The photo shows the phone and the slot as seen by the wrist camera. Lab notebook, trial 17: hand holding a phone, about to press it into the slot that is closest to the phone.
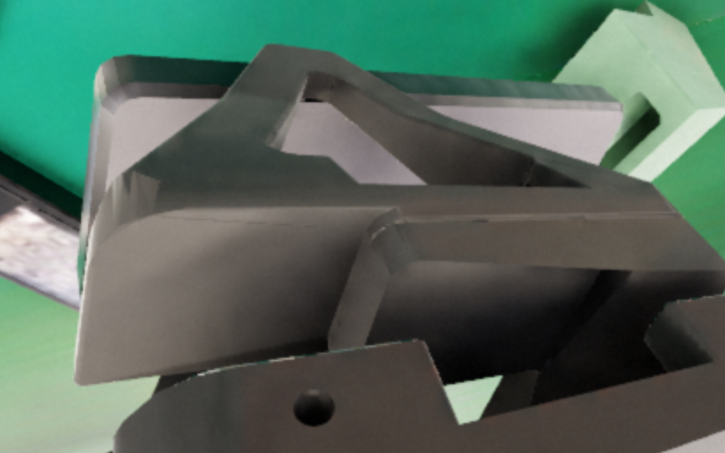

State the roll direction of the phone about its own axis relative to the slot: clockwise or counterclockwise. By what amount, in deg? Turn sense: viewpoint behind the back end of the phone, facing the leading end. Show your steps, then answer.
Across its leading end, its midline runs from (551, 229) to (618, 99)
Matched to the slot, that would run from (541, 214) to (631, 114)
So it's rolled about 15° counterclockwise
Answer: 15° counterclockwise

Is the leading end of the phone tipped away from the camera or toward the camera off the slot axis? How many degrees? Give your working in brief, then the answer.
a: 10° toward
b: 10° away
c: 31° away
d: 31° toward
If it were straight, the phone would be seen about 34° from end-on
It's seen about 44° from end-on
Its back end leans 44 - 34 = 10° away from the camera, so its leading end points toward the camera
Answer: a

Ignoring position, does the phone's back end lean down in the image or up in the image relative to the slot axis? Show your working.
Leading end at (583, 167)
50 mm back along its center line: (445, 175)
If it were straight, that would be at (469, 188)
The difference has a component of 16.2 px up in the image
At about 4.01 px/mm, that's 16.2 / 4.01 = 4.0 mm
Its back end leans asin(4.0 / 50) = 5° that way, so its leading end points down in the image
Answer: up

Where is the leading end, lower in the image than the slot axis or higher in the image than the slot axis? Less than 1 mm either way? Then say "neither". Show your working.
Leading end at (583, 167), slot at (596, 158)
Gap along the axis ≈ 12.7 mm
Pushed straight in, it lands at (604, 164)
Its miss has a component of 6.5 px down in the image
Scale that way ≈ 3.09 px/mm
Offset = 6.5 / 3.09 = 2.1 mm
Answer: lower

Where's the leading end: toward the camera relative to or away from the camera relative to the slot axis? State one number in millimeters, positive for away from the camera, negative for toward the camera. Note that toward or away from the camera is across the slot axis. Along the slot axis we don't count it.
-2.9

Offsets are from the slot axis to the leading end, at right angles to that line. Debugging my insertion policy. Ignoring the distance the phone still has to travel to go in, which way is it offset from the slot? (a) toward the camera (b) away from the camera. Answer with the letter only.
a
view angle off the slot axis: 33°
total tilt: 11°
